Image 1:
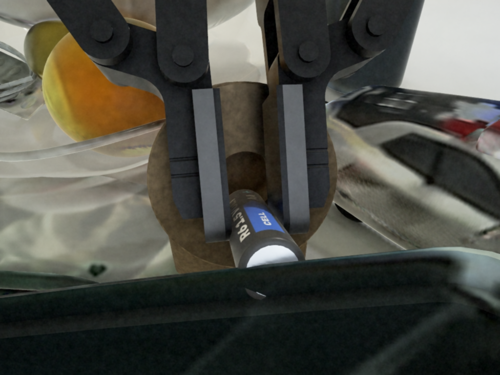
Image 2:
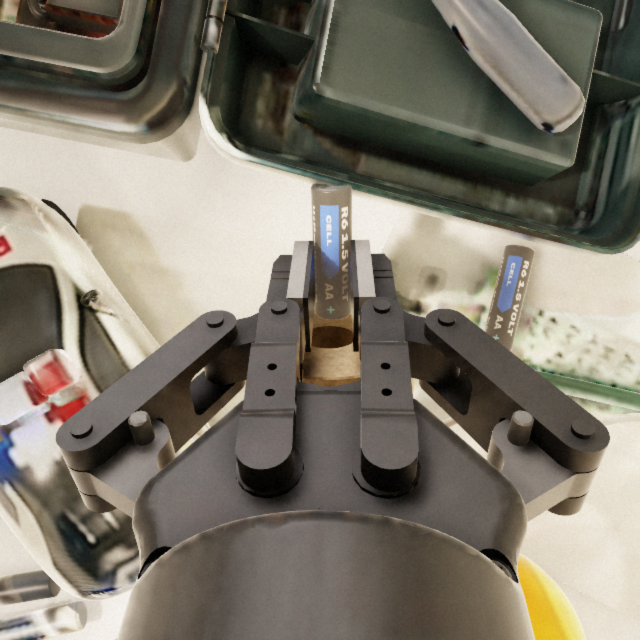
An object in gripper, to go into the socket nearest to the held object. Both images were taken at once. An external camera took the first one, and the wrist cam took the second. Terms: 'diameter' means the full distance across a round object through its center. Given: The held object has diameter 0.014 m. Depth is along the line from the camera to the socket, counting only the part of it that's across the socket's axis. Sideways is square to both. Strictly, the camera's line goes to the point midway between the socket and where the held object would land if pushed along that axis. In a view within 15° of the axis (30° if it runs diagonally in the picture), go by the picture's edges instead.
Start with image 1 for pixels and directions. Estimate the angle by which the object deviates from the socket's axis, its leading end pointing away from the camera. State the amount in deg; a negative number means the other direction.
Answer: 3

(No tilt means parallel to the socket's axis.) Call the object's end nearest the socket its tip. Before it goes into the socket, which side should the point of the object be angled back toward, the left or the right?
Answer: It should be angled back toward the right.

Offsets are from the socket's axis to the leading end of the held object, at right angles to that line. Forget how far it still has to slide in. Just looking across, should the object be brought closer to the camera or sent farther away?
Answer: closer

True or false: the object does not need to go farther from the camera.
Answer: True
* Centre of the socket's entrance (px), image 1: [245, 180]
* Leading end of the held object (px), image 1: [243, 209]
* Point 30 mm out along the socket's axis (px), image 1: [259, 209]
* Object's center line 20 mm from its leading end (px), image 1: [252, 227]
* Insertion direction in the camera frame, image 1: [-0.13, -0.26, 0.96]
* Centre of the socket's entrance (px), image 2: [328, 336]
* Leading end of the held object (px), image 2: [333, 314]
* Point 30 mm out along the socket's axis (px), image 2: [328, 258]
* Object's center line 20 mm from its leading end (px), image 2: [332, 265]
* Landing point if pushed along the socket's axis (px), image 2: [333, 328]
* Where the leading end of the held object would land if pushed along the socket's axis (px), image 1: [241, 204]

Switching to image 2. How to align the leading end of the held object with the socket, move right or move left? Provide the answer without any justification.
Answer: Left

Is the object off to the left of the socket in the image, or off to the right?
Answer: It's off to the right.

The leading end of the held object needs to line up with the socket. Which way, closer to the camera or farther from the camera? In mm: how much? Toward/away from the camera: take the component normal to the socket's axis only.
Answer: 8.0 mm closer

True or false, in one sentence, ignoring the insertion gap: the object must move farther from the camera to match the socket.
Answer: False, it must not move farther from the camera.
